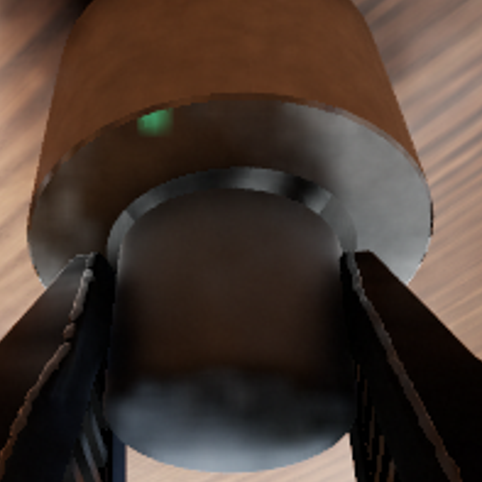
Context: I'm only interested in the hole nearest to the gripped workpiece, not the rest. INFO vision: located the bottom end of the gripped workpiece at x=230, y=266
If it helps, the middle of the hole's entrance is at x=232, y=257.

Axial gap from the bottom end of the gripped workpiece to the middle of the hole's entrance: 1.9 mm
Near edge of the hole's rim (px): x=226, y=167
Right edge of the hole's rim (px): x=356, y=246
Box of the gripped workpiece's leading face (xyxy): [119, 188, 341, 328]

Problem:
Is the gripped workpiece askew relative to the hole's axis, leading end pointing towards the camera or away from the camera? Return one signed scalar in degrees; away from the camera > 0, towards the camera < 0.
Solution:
+1
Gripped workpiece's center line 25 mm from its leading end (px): x=230, y=420
